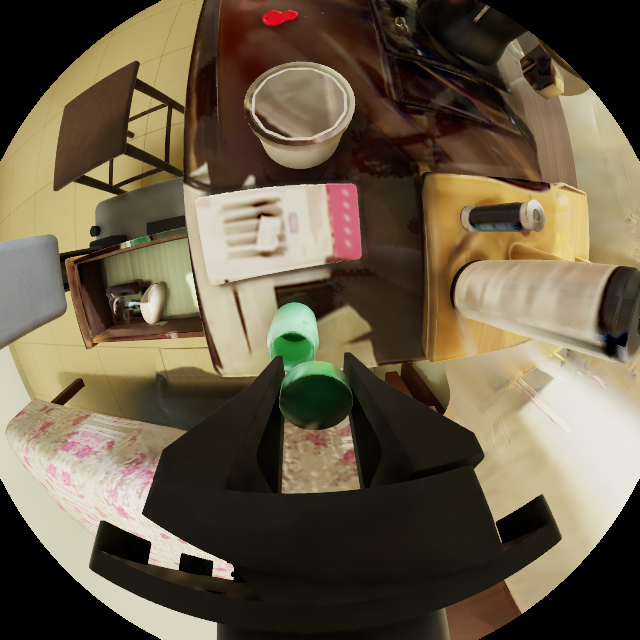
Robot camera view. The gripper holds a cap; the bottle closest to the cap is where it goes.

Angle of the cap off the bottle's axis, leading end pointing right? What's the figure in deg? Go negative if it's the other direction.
0

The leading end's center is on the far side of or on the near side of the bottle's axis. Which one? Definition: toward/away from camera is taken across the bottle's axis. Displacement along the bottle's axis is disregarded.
far side

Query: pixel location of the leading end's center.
[315, 389]

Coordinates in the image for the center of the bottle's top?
[291, 352]

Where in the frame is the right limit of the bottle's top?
[315, 353]

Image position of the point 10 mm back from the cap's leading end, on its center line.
[316, 404]

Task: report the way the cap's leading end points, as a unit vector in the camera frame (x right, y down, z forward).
[-0.06, -0.34, 0.94]

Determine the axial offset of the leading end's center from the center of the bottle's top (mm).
28

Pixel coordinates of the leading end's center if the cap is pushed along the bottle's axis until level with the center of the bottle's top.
[312, 359]

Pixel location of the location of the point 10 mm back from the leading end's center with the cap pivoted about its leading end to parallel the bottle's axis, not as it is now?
[316, 403]

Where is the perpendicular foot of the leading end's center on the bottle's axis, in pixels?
[289, 382]
